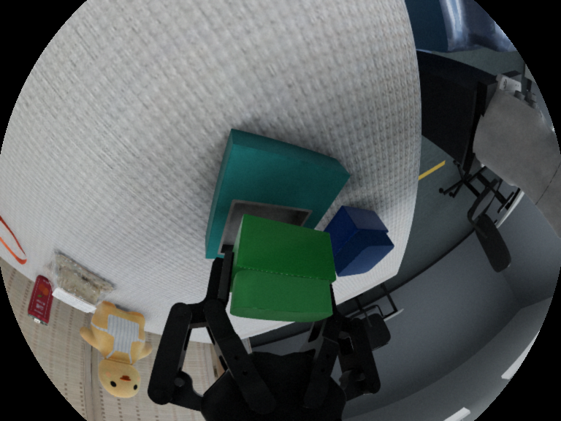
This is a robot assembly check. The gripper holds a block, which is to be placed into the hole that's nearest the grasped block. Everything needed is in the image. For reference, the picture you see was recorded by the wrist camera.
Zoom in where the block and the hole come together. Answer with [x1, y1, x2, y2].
[120, 120, 380, 380]
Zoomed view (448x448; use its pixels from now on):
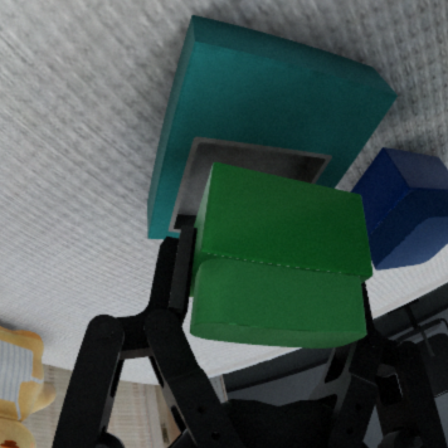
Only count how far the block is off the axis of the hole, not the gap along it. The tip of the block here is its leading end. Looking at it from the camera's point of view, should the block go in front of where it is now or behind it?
behind
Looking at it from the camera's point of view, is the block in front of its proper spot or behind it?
front
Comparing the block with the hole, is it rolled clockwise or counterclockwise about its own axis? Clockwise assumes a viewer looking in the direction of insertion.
Counterclockwise
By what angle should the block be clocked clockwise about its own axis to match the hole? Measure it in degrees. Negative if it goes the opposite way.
4
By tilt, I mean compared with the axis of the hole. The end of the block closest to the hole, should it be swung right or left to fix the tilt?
It should be swung left.
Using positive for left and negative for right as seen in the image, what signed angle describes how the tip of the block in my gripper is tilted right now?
-14°
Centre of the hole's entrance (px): [245, 196]
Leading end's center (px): [267, 219]
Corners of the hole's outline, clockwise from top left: [199, 141], [326, 158], [277, 233], [173, 229]
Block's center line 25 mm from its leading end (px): [266, 269]
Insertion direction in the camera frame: [-0.25, -0.69, 0.69]
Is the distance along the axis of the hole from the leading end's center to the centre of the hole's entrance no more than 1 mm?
No
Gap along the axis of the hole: 22.0 mm
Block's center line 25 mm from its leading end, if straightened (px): [281, 267]
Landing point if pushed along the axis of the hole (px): [257, 184]
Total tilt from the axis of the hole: 15°
